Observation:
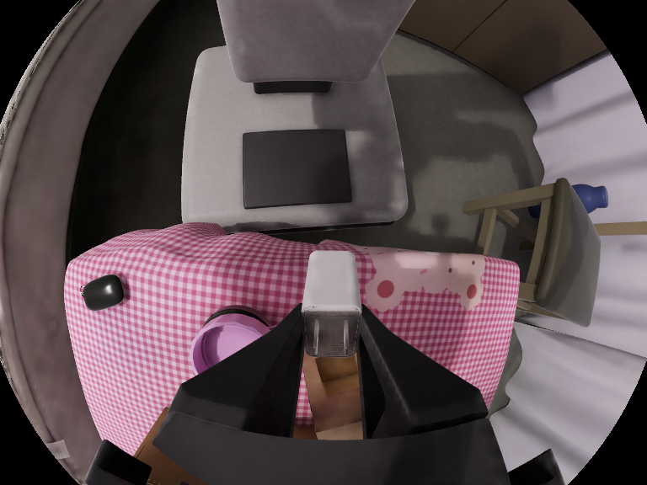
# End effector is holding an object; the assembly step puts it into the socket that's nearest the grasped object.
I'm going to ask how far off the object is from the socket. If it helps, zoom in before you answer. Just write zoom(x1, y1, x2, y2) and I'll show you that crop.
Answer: zoom(240, 240, 420, 420)
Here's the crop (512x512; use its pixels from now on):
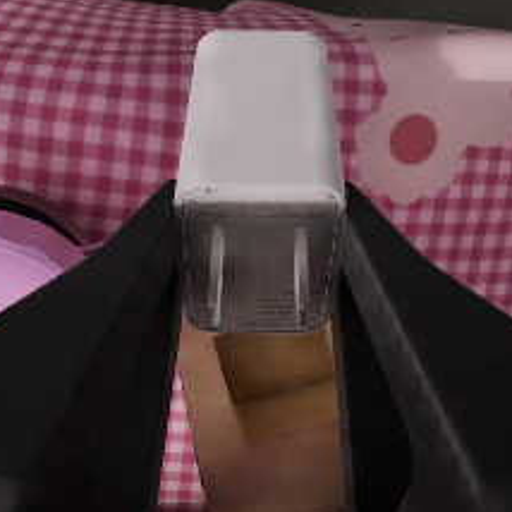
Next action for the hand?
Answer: Swing the object's rear end 8 degrees left and 29 degrees away from the camera, pivoting on its leading end. Roll it 15 degrees counterclockwise, as seen from its rear end. Shift the object 1.5 mm right. Then push it straight in.
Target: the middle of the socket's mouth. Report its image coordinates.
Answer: [289, 366]
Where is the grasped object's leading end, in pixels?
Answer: [258, 247]
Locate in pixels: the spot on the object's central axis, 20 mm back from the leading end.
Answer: [259, 179]
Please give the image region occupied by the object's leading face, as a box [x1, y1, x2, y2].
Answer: [194, 174, 318, 334]
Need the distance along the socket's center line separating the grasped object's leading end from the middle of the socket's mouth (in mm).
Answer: 30.5 mm
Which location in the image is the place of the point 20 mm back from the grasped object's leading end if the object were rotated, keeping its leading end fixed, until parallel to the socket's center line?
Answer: [240, 157]
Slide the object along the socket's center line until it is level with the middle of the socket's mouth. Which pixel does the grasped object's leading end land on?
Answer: [281, 366]
